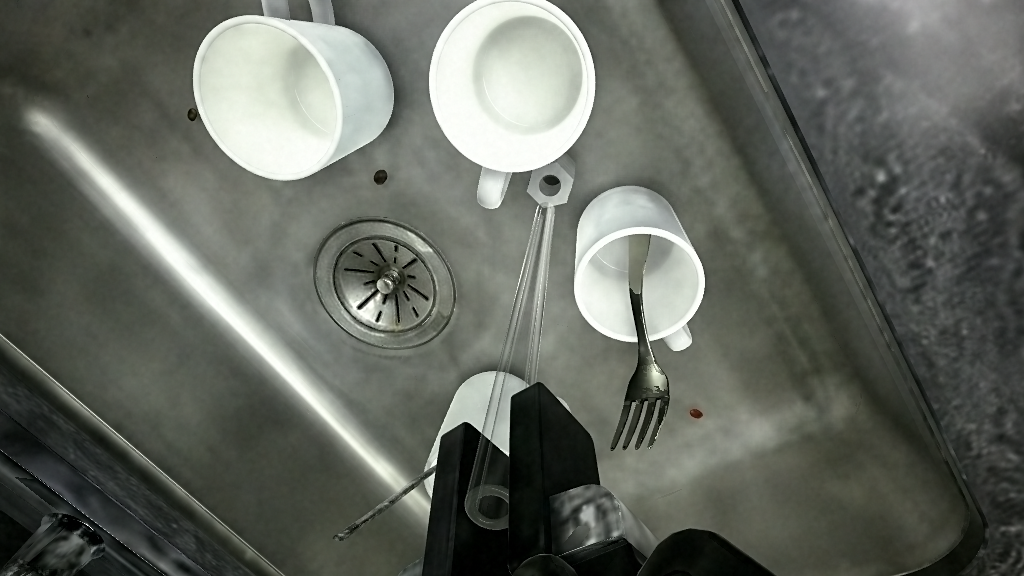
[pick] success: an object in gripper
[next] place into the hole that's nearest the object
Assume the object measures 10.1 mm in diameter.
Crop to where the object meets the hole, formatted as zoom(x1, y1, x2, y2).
zoom(490, 170, 590, 270)
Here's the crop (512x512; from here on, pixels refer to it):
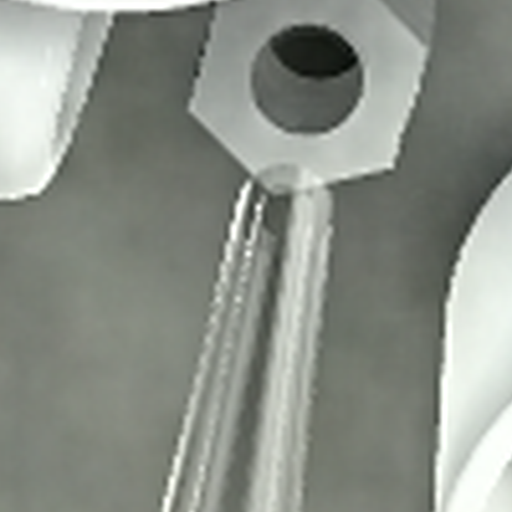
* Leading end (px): (285, 210)
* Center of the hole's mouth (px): (306, 80)
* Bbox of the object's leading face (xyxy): [238, 164, 332, 256]
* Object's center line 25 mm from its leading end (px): (274, 274)
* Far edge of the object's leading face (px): (275, 255)
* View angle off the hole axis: 15 degrees
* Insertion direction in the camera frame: [0.13, -0.44, 0.89]
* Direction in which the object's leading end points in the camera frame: [0.11, -0.39, 0.92]
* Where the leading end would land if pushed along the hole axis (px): (300, 147)
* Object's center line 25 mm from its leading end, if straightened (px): (268, 287)
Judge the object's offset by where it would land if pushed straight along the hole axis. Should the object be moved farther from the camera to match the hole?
No
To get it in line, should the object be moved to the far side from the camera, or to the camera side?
To the camera side, 7.8 mm.
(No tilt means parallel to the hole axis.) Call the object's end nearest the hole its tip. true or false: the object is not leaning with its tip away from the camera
false
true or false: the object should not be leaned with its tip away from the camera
true
